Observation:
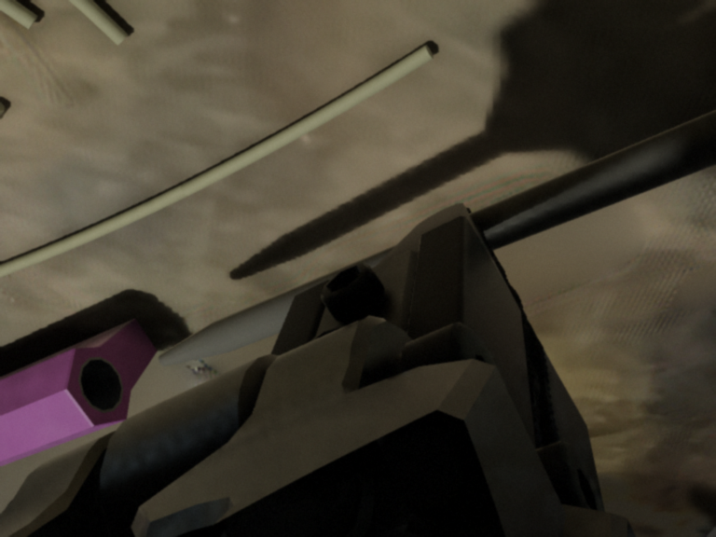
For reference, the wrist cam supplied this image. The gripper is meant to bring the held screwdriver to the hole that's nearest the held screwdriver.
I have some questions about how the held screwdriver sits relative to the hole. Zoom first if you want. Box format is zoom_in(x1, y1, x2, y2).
zoom_in(0, 230, 280, 510)
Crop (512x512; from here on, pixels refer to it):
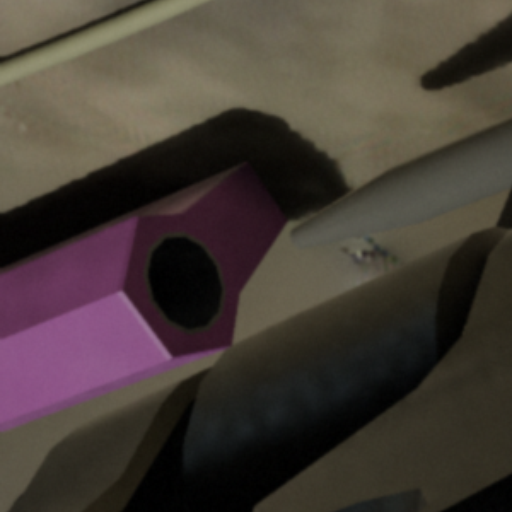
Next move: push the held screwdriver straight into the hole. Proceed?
No. Swing the held screwdriver's rear end 8° away from the camera, pivoting on its leading end. Move the held screwdriver 3.0 mm away from the camera. Then push it straight in.
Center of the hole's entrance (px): (186,282)
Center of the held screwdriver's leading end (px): (299,237)
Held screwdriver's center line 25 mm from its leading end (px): (484,163)
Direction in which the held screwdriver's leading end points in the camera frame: [-0.80, 0.33, 0.49]
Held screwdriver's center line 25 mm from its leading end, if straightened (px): (504,155)
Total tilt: 8°
